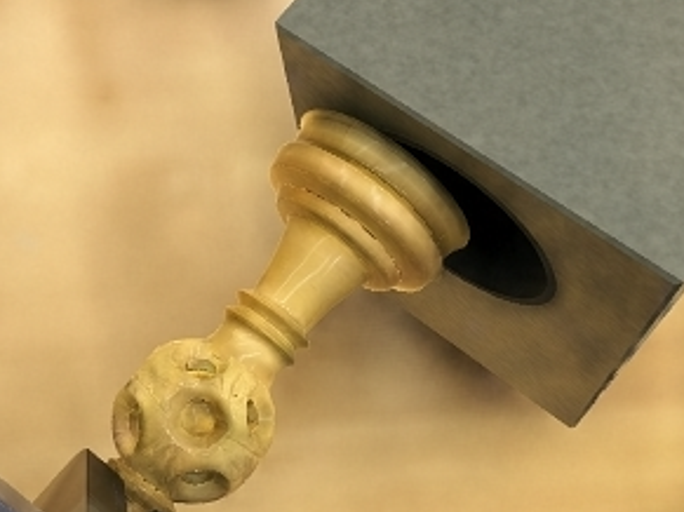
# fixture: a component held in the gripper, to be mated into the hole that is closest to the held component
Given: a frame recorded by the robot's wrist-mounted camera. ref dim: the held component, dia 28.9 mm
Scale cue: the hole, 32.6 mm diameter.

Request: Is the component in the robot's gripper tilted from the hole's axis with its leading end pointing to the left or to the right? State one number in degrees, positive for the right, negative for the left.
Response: -1

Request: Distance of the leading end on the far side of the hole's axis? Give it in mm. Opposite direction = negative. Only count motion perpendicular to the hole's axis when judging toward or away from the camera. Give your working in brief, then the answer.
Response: Leading end at (382, 182), hole at (445, 220)
Gap along the axis ≈ 0.9 mm
Pushed straight in, it lands at (387, 177)
Its miss has a component of 3.2 px further from the camera
Scale that way ≈ 2.46 px/mm
Offset = 3.2 / 2.46 = 1.3 mm
Answer: 1.3

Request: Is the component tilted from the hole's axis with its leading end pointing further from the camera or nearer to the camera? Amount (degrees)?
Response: further, 1°
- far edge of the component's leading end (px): (364, 208)
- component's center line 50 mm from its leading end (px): (156, 461)
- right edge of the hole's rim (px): (538, 296)
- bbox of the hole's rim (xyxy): [352, 137, 546, 298]
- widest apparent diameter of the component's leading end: 207 px
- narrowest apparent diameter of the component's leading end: 72 px
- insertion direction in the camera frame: [0.65, -0.76, 0.08]
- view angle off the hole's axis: 71°
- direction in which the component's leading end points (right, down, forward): [0.63, -0.77, 0.10]
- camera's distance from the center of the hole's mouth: 14.3 cm
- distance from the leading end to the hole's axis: 10.2 mm
